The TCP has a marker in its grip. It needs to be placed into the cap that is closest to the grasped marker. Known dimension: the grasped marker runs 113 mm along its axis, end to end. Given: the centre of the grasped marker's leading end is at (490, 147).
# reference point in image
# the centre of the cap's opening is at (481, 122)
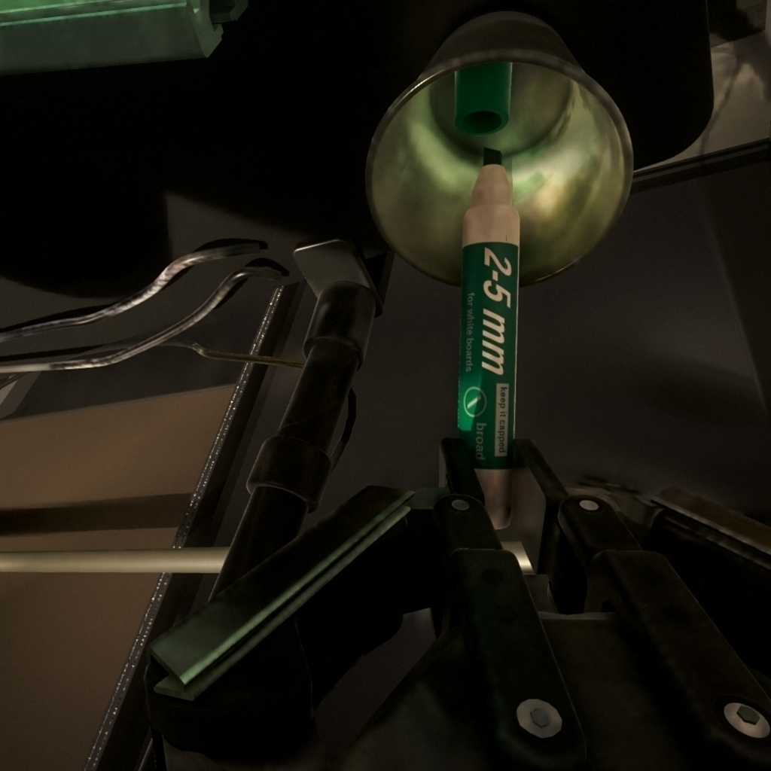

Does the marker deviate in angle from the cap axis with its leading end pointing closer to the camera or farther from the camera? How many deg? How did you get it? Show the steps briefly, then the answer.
If it were straight, the marker would be seen about 63° from end-on
It's seen about 66° from end-on
Its rear end leans 66 - 63 = 3° farther from the camera, so its leading end points closer to the camera
=> closer, 3°

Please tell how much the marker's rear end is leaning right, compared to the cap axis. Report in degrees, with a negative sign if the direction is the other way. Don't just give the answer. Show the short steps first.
Leading end at (490, 147)
50 mm back along its center line: (486, 313)
If it were straight, that would be at (489, 311)
The difference has a component of 2.7 px left
At about 3.42 px/mm, that's 2.7 / 3.42 = 0.8 mm
Its rear end leans asin(0.8 / 50) = 1° that way, so its leading end points right
=> -1
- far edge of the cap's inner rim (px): (481, 133)
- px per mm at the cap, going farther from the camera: 1.8
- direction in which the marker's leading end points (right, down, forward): [0.03, -1.00, 0.01]
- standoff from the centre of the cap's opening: 8.7 mm
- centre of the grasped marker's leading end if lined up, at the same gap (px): (481, 149)
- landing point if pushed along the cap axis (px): (491, 119)
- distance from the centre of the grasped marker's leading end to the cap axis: 3.1 mm
